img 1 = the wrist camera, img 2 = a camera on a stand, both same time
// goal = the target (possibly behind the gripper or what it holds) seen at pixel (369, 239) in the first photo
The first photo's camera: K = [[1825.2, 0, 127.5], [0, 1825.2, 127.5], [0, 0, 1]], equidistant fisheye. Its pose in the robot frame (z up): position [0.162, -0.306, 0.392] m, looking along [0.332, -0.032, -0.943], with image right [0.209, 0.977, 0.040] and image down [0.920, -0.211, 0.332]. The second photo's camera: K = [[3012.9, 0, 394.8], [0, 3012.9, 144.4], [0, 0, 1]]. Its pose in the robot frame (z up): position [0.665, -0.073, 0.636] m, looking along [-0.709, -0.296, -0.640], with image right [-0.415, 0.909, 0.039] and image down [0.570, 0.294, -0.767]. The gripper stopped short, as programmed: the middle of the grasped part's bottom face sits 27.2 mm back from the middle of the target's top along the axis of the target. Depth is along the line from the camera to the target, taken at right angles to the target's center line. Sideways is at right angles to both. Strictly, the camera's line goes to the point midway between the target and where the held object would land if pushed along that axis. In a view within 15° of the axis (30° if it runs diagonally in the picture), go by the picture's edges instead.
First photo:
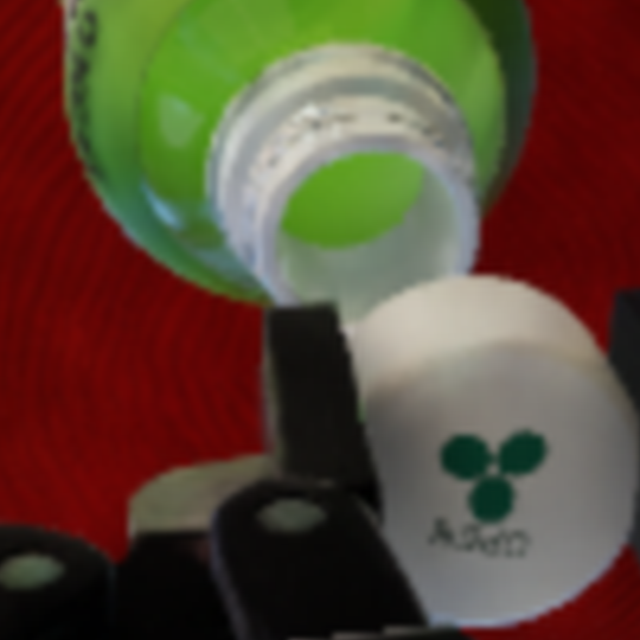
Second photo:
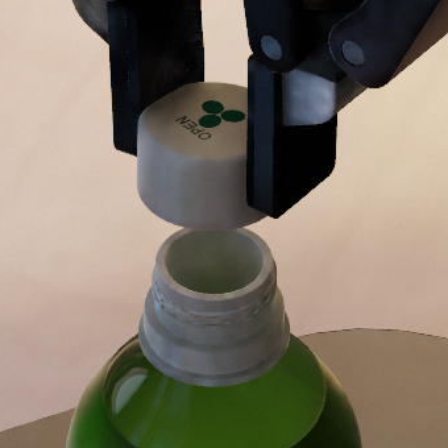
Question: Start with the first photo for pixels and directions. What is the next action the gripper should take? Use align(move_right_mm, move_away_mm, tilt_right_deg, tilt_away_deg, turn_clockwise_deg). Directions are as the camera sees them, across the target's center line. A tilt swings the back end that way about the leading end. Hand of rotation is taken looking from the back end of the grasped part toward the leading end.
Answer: align(-1.7, -9.0, 0, 6, 0)
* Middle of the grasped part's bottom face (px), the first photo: (461, 415)
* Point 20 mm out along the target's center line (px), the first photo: (402, 317)
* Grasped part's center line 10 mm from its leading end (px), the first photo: (479, 457)
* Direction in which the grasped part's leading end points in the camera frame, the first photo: [0.00, -0.25, 0.97]
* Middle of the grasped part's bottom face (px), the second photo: (210, 190)
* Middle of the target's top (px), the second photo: (214, 260)
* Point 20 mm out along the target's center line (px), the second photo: (214, 188)
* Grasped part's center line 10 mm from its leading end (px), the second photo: (211, 149)
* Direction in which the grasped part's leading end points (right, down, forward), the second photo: [-0.06, 0.82, 0.56]
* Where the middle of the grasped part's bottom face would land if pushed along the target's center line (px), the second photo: (210, 289)
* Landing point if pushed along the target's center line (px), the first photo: (411, 300)
